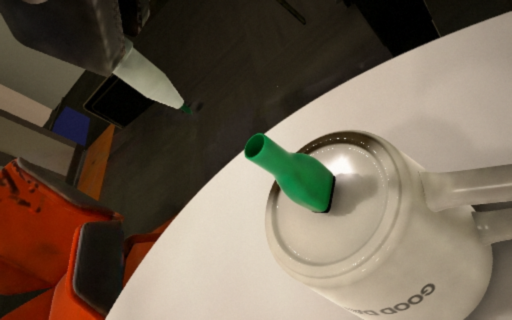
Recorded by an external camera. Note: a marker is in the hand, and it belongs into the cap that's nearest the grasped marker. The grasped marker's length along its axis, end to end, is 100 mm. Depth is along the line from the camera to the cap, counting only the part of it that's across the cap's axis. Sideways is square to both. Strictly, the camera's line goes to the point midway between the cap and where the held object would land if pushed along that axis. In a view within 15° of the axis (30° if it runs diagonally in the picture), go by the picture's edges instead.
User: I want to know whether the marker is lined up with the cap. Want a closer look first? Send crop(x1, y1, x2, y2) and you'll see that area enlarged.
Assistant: crop(90, 0, 280, 190)
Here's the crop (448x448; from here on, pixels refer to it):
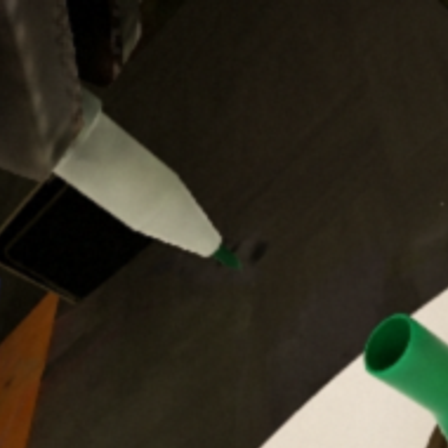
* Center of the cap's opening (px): (387, 343)
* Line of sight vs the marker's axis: 68 degrees
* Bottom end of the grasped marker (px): (243, 270)
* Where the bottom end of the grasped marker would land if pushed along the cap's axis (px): (384, 362)
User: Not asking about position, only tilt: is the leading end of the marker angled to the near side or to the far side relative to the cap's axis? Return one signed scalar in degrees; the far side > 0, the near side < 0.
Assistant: -2
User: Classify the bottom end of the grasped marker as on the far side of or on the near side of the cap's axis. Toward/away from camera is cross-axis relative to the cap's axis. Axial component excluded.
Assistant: Near side
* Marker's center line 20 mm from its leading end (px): (111, 168)
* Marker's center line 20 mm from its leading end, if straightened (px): (104, 179)
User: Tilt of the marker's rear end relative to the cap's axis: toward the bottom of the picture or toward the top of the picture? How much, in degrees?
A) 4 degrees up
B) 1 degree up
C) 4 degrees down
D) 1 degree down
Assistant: A
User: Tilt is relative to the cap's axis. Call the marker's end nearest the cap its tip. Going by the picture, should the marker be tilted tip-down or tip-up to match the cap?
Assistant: tip-up
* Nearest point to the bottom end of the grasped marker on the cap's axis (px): (249, 249)
